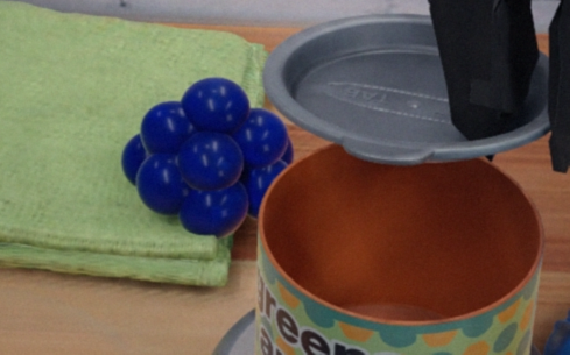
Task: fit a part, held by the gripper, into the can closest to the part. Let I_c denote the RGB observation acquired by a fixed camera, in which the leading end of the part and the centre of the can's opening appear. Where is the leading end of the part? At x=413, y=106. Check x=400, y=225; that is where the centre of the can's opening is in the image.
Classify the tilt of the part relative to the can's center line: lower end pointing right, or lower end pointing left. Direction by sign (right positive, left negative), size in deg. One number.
+1

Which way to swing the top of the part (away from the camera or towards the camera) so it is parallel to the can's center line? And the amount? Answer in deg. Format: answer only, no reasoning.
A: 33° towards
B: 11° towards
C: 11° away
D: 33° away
B

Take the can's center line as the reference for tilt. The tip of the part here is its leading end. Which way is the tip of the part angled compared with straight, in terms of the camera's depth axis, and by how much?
Toward the camera, 11°

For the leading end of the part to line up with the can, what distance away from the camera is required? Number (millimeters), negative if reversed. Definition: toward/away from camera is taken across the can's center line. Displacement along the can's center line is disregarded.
-6.9

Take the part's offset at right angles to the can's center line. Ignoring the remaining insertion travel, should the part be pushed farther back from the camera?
No.

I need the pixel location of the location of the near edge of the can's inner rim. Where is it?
x=390, y=321

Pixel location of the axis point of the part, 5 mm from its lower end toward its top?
x=415, y=85

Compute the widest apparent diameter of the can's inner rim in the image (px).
274

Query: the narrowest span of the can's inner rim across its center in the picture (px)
178

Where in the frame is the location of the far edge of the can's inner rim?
x=410, y=138

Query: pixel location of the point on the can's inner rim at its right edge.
x=540, y=240

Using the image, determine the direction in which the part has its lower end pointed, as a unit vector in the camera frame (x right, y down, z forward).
[-0.03, 0.88, 0.47]

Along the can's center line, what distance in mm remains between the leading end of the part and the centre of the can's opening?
28.3 mm

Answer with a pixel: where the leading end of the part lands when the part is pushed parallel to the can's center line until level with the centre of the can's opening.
x=403, y=205

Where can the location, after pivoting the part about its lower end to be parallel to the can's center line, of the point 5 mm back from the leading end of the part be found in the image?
x=415, y=88
